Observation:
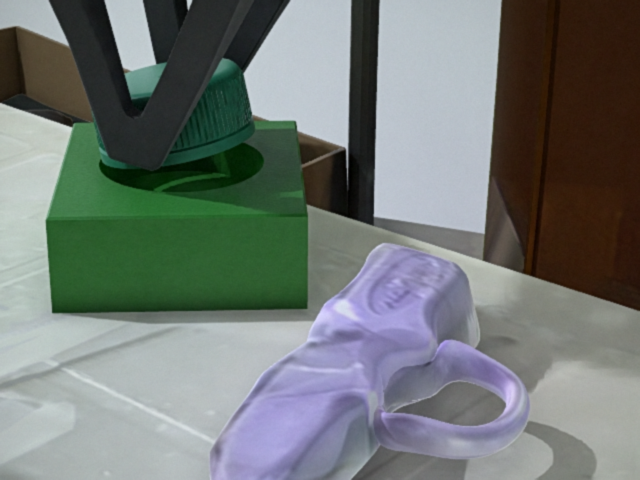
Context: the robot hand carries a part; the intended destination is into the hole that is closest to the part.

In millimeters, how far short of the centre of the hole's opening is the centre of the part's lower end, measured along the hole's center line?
5.4 mm
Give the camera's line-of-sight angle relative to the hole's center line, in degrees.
69°
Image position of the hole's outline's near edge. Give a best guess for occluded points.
[182, 192]
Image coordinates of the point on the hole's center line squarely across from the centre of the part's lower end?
[181, 143]
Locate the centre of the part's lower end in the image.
[178, 143]
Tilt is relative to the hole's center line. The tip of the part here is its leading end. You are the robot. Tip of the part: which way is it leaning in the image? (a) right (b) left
a
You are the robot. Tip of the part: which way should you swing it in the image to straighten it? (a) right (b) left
b
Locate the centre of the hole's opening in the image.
[181, 161]
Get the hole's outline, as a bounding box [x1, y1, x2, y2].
[99, 133, 263, 192]
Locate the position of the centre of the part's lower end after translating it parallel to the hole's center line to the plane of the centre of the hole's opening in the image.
[179, 161]
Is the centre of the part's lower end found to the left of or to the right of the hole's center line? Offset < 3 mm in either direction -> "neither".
neither
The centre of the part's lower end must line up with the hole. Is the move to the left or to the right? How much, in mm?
Right, 0.7 mm
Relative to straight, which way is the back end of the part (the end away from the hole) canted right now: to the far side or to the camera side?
Far side
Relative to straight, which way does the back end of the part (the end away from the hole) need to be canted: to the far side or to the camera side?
Camera side
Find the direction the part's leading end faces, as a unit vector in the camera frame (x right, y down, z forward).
[0.18, 0.93, 0.32]
